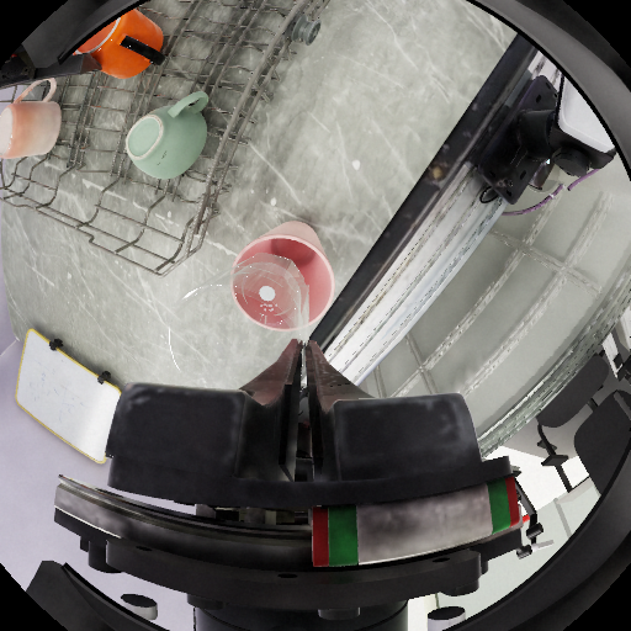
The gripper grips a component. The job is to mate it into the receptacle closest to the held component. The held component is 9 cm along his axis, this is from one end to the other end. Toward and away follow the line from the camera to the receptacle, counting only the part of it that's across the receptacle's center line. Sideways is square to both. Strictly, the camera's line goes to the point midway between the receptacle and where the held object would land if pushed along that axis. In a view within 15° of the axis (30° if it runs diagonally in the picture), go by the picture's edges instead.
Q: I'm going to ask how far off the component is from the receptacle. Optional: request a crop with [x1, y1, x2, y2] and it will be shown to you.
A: [200, 210, 390, 400]
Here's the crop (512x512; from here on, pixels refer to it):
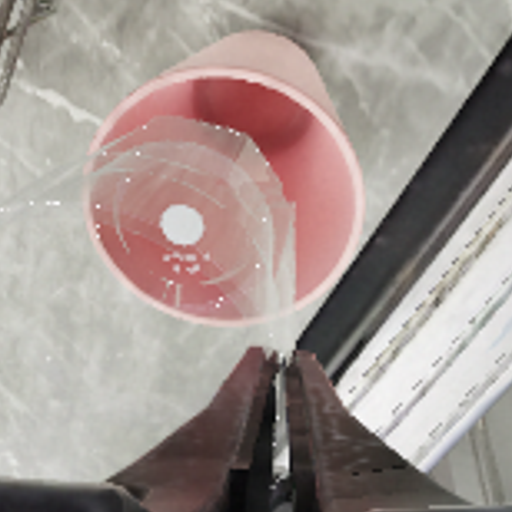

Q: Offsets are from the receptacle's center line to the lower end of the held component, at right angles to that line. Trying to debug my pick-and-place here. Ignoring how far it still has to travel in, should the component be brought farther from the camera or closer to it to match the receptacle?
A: Closer

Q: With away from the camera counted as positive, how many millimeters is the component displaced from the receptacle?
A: 5.1 mm

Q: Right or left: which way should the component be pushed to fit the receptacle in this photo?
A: It should be pushed to the right.

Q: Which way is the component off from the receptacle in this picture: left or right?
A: left

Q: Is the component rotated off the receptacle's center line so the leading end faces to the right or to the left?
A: Right

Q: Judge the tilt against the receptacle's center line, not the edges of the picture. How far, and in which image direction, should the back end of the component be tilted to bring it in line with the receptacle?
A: 4° to the right

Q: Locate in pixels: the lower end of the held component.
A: (187, 217)

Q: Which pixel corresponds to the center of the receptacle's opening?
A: (219, 207)

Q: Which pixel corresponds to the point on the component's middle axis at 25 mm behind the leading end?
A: (166, 252)

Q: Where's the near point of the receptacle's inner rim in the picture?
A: (265, 84)

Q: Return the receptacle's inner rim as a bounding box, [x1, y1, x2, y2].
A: [90, 77, 355, 320]

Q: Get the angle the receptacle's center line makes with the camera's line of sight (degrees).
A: 26

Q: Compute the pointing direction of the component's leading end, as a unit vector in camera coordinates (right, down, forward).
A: [0.08, -0.47, 0.88]

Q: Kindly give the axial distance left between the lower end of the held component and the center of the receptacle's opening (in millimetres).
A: 3.2

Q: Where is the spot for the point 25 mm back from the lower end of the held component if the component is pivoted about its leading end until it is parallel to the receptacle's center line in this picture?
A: (172, 255)

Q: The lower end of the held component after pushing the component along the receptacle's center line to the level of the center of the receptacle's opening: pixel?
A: (188, 212)
